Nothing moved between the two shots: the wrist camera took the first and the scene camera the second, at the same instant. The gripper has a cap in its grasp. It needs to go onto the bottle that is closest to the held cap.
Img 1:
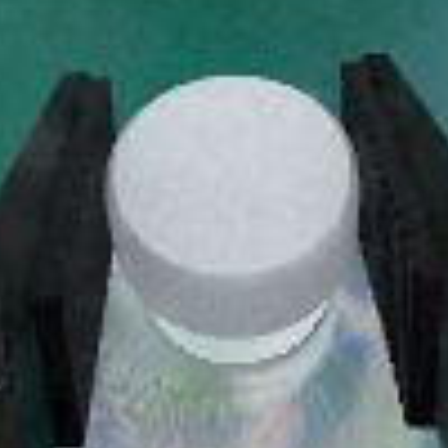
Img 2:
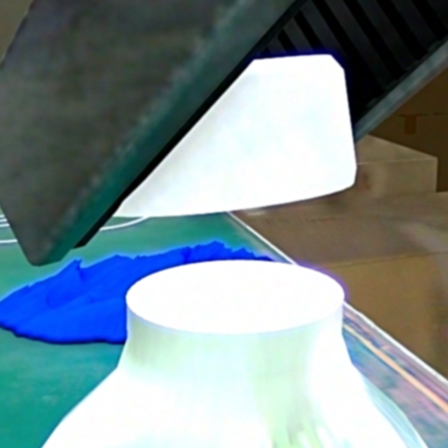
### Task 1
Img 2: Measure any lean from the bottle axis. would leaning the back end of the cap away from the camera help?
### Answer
no

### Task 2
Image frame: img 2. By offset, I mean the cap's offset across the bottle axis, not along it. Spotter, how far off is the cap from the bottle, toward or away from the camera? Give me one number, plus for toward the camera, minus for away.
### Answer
-1.3 mm

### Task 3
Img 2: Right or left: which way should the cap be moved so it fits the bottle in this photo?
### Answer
right

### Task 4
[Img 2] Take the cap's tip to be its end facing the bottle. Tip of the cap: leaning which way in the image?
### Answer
Right
